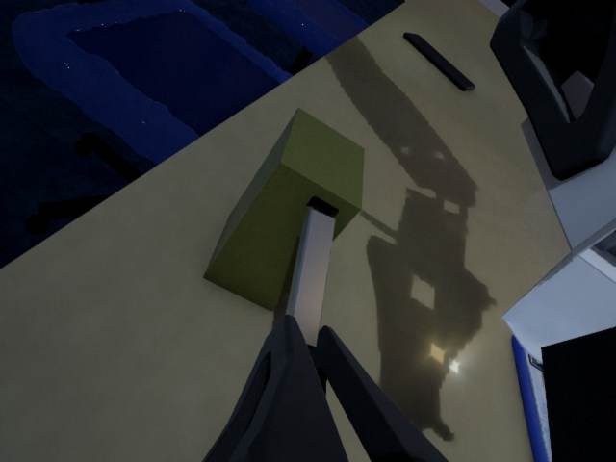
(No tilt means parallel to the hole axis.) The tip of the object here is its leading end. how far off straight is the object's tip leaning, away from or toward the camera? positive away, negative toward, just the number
-20°
